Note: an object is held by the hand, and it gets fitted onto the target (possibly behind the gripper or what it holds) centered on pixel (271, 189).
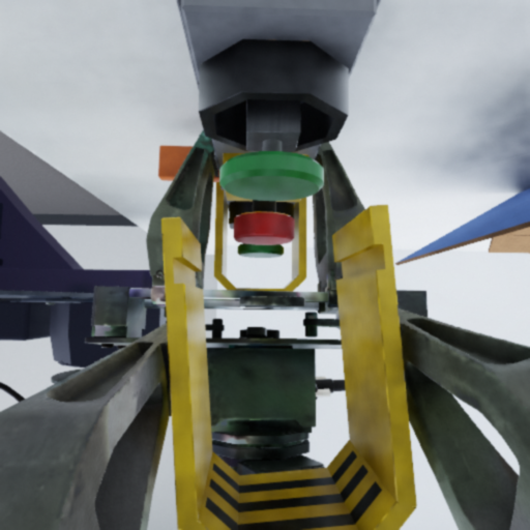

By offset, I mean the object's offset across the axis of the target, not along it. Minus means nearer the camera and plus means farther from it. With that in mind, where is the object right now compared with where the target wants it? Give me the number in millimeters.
+3.2 mm
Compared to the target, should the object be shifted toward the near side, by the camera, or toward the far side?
Toward the near side, 3.2 mm.
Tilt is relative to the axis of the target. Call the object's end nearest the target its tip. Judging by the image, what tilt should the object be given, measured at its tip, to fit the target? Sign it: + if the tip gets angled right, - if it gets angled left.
5°
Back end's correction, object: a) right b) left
b
